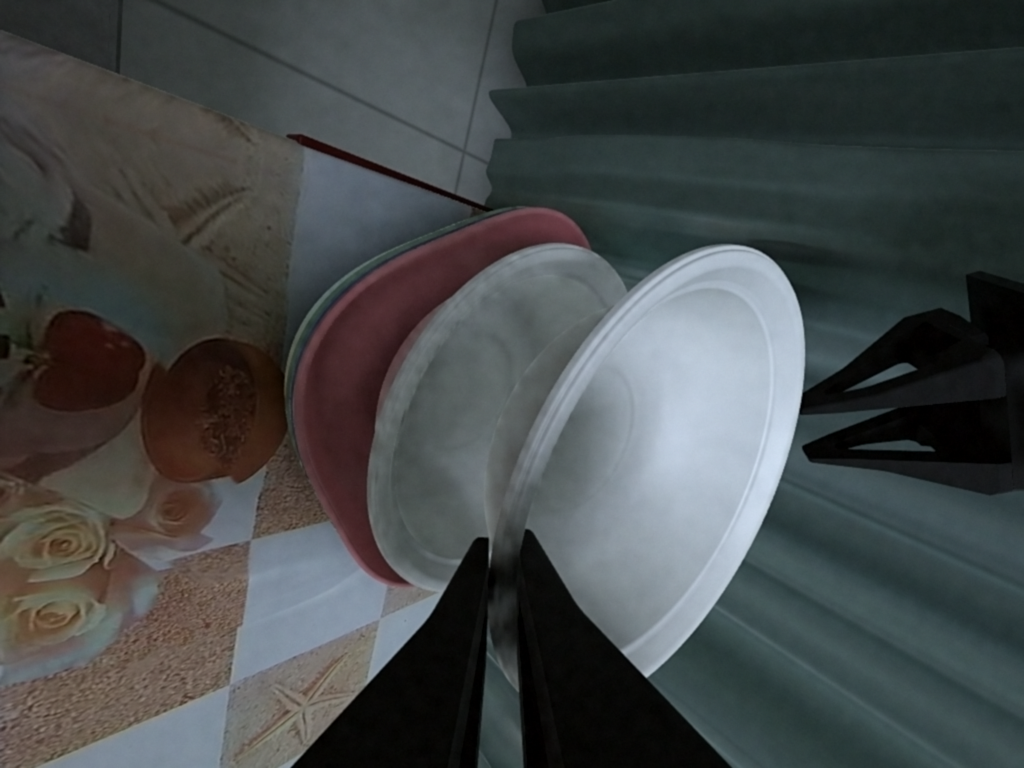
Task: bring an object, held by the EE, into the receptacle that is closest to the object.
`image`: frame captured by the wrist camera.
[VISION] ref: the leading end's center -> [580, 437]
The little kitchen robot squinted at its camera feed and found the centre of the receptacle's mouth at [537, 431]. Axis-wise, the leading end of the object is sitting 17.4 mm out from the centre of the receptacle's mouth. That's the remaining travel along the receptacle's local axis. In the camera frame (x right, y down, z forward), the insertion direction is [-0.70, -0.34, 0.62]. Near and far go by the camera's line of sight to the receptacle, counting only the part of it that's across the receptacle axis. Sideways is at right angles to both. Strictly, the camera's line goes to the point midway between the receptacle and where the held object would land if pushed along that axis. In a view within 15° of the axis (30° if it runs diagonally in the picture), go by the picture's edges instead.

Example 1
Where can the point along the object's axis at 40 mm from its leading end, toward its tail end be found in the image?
[679, 488]
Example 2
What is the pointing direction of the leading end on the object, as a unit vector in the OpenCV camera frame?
[-0.62, -0.29, 0.73]
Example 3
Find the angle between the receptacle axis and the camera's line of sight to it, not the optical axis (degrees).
57°
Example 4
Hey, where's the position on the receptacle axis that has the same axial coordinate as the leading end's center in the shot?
[573, 451]
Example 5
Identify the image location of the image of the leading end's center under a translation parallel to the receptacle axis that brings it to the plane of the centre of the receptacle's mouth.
[543, 418]
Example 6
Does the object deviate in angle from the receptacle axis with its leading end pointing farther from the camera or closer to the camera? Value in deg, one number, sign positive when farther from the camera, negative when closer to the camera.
9
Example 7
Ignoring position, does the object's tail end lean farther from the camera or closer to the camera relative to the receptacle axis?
closer
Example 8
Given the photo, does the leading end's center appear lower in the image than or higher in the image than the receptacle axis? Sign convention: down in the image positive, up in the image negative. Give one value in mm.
-6
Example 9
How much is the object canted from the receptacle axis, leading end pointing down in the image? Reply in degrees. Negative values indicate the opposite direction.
0
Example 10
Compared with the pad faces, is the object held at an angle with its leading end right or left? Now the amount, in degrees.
left, 37°
